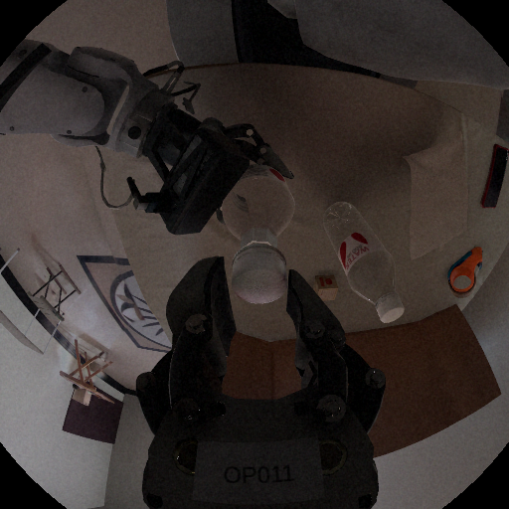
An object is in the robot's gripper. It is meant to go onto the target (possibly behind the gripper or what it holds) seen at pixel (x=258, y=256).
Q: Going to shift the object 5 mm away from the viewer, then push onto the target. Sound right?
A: Yes. It's already straight, so go ahead.
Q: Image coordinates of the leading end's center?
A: x=259, y=264
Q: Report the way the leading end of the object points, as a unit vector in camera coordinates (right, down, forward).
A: [0.01, -0.66, 0.75]
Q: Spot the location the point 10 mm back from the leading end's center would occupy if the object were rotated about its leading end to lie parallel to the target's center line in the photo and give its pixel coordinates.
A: x=259, y=276
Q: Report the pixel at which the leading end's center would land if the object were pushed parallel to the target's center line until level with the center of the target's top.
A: x=259, y=250
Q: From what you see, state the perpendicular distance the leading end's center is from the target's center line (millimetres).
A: 5
